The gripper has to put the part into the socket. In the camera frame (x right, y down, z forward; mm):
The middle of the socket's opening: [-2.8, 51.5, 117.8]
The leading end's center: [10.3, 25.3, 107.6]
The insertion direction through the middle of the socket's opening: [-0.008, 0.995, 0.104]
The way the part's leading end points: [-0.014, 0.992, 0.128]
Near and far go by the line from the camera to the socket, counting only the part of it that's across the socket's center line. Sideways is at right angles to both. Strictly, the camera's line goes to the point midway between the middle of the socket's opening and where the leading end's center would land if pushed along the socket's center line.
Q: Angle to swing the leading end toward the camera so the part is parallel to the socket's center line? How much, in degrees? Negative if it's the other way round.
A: 1.4
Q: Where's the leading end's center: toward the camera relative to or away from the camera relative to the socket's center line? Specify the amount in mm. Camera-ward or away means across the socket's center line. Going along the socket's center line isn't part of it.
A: toward, 6.9 mm
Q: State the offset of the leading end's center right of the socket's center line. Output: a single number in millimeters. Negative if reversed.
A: 13.1
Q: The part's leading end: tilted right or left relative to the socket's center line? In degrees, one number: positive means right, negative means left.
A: -0.4
